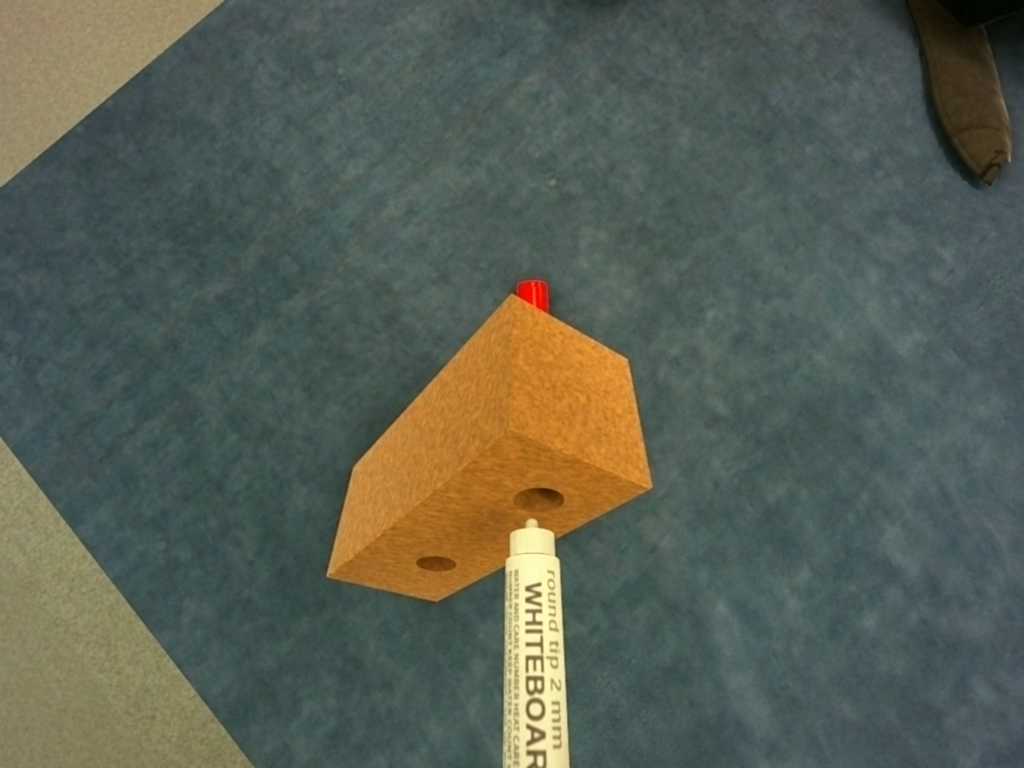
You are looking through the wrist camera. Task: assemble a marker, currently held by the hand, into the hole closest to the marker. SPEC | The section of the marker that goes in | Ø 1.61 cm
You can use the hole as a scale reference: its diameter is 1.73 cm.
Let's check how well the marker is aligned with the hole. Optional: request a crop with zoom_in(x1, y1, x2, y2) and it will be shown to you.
zoom_in(270, 290, 670, 690)
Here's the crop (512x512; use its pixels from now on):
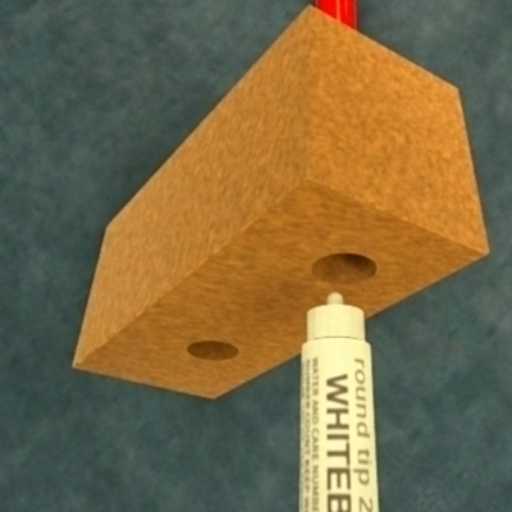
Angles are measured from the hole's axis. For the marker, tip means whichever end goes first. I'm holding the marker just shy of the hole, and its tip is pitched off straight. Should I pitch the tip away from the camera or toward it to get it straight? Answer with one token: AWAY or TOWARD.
AWAY
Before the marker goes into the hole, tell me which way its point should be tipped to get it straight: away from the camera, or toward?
Away
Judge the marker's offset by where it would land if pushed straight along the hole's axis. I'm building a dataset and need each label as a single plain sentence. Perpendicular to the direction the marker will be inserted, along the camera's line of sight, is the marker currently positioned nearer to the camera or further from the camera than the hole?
It is positioned nearer to the camera.
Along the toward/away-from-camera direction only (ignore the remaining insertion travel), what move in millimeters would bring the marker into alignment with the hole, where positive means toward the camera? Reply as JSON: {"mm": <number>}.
{"mm": -6.6}
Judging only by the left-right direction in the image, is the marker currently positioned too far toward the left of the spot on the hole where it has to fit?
Yes
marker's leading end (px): (334, 293)
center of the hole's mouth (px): (344, 269)
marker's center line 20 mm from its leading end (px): (336, 378)
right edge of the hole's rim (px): (377, 268)
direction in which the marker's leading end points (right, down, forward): [0.00, -0.83, 0.56]
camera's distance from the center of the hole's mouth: 17.5 cm
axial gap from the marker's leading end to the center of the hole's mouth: 9.9 mm
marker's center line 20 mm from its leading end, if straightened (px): (336, 375)
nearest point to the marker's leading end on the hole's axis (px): (345, 304)
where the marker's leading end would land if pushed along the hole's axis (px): (334, 257)
